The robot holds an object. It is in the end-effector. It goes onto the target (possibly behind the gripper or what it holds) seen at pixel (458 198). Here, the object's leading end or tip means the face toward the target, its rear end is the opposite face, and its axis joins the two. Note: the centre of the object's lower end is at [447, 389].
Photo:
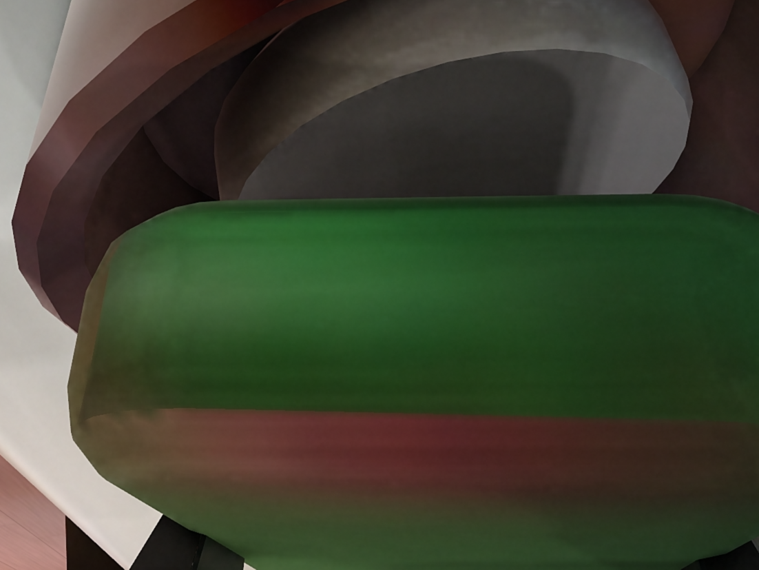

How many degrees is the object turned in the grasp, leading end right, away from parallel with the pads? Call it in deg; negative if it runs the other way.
0
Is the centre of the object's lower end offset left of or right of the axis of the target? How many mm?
left, 5.6 mm
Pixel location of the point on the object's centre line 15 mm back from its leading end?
[447, 558]
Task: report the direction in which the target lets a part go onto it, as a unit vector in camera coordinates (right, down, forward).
[-0.16, -0.88, 0.45]
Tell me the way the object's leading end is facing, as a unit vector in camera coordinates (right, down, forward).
[0.06, -0.89, 0.45]
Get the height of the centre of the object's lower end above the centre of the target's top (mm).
19.0 mm
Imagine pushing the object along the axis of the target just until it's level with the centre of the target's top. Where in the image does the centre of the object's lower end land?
[405, 212]
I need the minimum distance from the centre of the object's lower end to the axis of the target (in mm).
5.6 mm
